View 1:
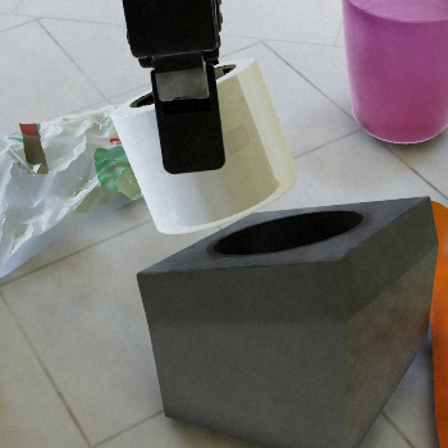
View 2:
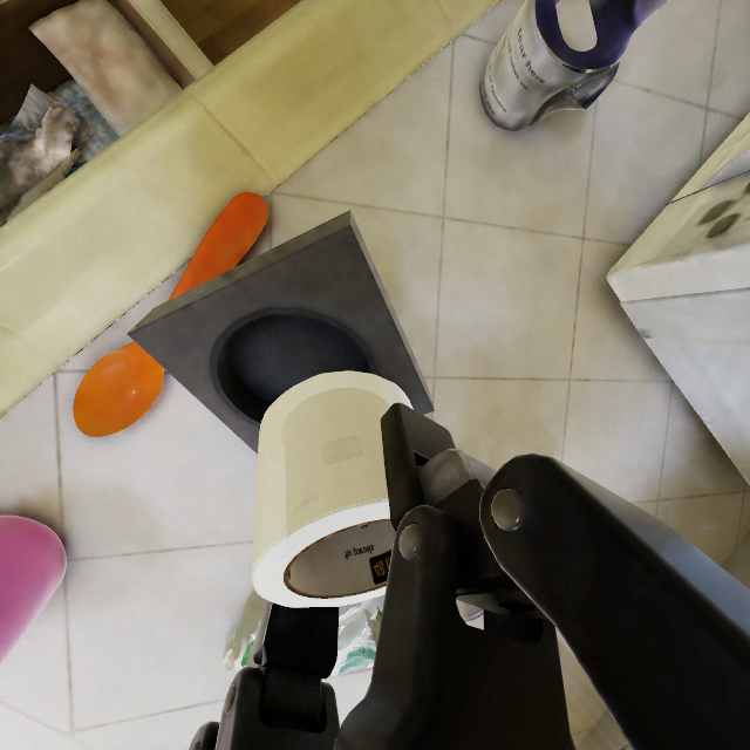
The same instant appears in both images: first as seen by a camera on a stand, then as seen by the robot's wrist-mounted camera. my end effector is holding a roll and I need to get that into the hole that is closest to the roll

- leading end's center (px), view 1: (227, 201)
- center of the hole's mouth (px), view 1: (288, 231)
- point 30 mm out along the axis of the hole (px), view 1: (272, 156)
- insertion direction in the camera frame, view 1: [0.21, 0.96, 0.17]
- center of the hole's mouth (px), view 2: (296, 381)
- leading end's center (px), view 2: (339, 431)
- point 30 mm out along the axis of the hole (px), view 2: (284, 440)
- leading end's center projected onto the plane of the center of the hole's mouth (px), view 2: (340, 401)
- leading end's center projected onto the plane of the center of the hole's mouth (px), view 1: (237, 242)

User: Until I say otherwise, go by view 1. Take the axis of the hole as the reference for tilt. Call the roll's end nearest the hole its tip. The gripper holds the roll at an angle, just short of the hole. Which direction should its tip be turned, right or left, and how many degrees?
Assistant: Left, 8 degrees

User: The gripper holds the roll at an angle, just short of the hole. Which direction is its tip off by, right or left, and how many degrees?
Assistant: Right, 8 degrees

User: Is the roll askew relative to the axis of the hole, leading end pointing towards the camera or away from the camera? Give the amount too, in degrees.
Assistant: 6° away

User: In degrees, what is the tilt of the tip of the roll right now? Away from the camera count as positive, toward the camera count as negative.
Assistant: +6°

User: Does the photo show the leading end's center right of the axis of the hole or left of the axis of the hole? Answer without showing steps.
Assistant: left

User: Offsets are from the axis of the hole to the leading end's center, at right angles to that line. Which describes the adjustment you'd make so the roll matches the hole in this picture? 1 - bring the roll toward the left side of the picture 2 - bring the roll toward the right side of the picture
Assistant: 2

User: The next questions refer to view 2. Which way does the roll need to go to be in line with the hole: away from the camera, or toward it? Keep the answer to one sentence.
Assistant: It needs to go toward the camera.

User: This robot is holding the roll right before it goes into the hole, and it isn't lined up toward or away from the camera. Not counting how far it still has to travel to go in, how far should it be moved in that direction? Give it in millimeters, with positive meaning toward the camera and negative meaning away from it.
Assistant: +8.3 mm
